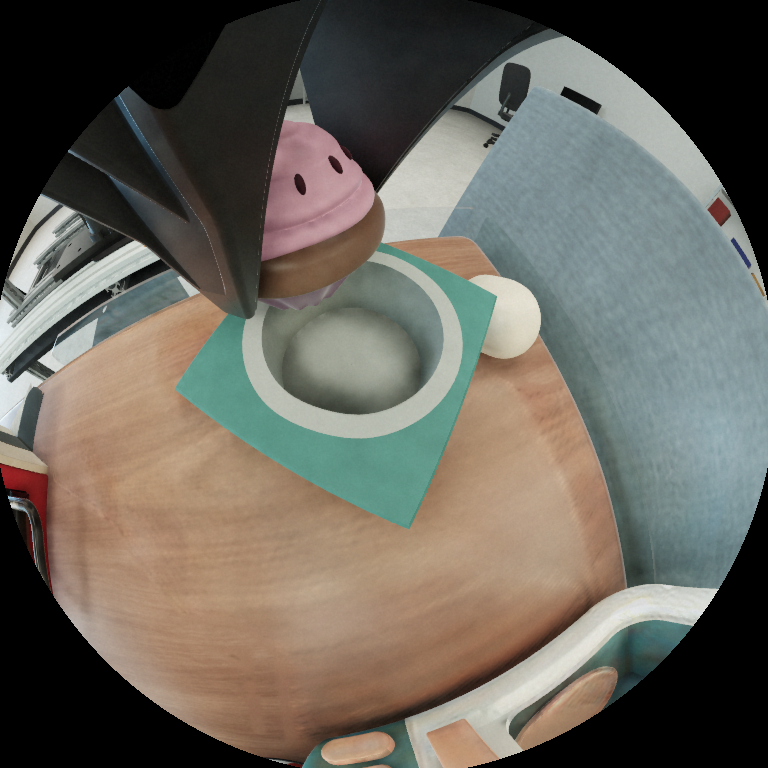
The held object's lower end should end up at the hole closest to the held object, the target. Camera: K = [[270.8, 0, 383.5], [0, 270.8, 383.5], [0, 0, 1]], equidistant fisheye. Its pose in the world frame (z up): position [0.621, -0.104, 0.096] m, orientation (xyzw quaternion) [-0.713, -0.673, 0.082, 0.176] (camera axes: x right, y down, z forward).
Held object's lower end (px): [301, 280]
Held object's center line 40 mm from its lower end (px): [278, 170]
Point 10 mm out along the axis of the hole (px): [353, 303]
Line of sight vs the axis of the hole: 34°
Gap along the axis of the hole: 2.7 mm
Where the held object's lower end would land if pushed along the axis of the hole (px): [302, 285]
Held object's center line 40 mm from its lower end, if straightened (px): [285, 170]

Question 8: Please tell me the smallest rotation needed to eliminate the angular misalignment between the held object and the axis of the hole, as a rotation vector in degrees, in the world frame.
[-3, 1, 0]

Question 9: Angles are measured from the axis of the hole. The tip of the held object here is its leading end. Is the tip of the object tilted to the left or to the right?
The tip is tilted to the right.

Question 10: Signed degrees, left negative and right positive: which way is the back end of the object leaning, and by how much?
-3°

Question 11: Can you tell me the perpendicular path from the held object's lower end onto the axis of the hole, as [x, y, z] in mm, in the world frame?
[16.5, 16.9, 0.0]

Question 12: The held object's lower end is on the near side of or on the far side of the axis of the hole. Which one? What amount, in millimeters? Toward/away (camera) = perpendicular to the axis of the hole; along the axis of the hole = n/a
Far side, 18.2 mm

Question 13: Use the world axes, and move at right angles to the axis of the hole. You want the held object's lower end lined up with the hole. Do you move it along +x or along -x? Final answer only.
+x

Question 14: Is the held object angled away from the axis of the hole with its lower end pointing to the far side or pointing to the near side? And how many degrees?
Near side, 1°
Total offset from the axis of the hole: 23.6 mm
